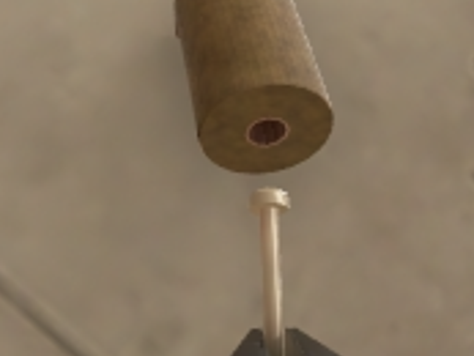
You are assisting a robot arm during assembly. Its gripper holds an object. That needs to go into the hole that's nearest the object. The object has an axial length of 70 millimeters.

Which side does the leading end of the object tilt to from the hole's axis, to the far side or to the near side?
Near side
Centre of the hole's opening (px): x=267, y=132
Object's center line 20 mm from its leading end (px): x=271, y=289
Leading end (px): x=268, y=193
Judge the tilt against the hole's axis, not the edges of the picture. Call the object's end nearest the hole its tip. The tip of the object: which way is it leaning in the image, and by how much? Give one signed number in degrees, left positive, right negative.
-10°
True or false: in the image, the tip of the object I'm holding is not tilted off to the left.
True
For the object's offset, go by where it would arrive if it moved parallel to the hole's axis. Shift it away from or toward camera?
Away
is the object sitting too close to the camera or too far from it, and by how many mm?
too close to the camera, 8 mm
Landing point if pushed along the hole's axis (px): x=248, y=112
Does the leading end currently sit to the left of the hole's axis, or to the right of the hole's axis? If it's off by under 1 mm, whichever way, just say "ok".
Left
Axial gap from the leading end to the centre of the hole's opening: 23 mm
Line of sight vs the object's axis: 67 degrees
